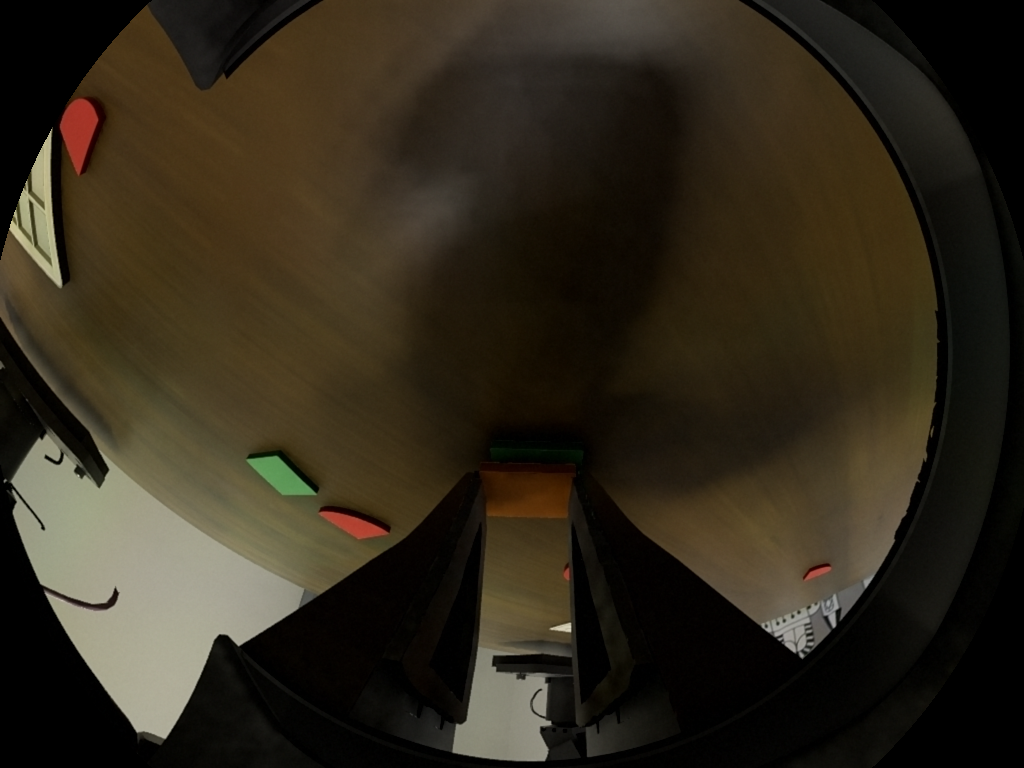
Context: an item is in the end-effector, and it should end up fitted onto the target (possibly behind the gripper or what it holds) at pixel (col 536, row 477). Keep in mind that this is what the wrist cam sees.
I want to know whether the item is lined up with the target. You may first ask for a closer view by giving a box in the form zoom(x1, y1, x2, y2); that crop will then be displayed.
zoom(460, 380, 670, 590)
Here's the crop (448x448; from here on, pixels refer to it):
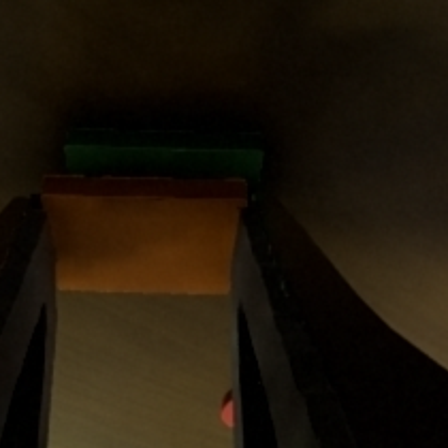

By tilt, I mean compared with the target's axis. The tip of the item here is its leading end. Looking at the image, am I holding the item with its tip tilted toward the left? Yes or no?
Yes

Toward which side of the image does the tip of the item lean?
Left

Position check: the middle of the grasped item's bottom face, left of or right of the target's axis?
left

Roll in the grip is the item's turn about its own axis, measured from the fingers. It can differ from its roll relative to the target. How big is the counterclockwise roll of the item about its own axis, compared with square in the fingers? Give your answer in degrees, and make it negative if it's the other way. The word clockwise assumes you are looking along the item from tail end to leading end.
0

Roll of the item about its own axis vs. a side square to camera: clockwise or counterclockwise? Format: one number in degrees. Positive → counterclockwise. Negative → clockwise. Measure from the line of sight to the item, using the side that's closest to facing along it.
1

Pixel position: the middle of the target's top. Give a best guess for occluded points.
[163, 206]

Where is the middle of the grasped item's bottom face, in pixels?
[144, 229]

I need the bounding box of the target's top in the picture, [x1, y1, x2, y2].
[63, 146, 265, 255]

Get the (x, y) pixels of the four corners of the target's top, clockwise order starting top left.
[63, 146], [265, 151], [247, 255], [79, 250]

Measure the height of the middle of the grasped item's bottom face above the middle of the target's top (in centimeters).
0.32 cm

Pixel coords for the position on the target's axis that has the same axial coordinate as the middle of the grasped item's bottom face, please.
[162, 227]

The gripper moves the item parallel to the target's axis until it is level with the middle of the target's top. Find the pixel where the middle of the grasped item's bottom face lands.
[145, 209]

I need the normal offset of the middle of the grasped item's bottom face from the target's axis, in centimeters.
0.26 cm
